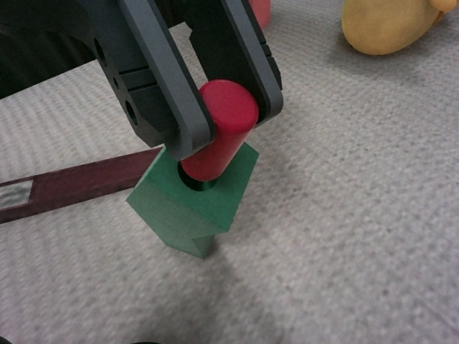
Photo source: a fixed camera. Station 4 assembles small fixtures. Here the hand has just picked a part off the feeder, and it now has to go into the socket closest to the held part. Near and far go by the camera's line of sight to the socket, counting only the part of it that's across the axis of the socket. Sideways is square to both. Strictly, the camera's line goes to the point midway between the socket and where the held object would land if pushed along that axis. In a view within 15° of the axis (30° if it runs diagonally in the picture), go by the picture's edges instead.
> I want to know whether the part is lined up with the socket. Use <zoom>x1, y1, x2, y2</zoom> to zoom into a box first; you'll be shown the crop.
<zoom>120, 70, 300, 250</zoom>
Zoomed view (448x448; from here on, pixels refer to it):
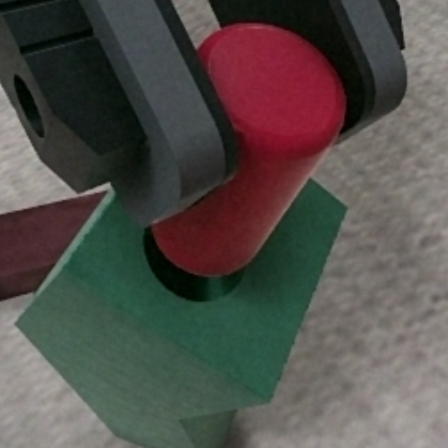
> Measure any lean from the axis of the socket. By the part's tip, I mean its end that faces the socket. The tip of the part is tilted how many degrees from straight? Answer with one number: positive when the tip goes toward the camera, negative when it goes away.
-7°
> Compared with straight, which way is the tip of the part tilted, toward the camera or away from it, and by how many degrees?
Away from the camera, 7°
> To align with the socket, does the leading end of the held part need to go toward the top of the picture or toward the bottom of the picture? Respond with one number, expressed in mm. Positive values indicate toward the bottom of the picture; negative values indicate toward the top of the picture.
1.7
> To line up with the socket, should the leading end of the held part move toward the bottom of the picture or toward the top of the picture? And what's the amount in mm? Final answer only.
1.7 mm down
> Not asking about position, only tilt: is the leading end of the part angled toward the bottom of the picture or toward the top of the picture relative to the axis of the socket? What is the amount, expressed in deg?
13° down
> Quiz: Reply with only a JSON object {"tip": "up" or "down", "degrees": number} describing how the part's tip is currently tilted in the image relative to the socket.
{"tip": "down", "degrees": 13}
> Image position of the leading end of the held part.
x=206, y=227
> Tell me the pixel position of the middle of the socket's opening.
x=197, y=246
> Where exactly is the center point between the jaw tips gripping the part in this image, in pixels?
x=243, y=106
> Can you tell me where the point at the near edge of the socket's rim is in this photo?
x=156, y=277
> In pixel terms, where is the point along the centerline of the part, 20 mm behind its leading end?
x=238, y=157
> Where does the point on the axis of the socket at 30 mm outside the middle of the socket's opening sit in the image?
x=302, y=171
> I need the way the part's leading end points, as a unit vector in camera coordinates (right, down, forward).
[-0.31, 0.41, 0.86]
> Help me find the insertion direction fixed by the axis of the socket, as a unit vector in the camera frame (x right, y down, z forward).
[-0.53, 0.30, 0.79]
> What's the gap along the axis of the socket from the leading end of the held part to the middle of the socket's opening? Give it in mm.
5.2 mm
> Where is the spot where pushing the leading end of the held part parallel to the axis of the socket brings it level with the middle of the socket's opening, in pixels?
x=192, y=238
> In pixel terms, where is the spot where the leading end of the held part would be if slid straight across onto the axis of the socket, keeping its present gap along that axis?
x=211, y=236
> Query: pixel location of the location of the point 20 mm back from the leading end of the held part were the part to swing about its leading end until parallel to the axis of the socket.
x=274, y=176
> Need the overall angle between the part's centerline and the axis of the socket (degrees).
15
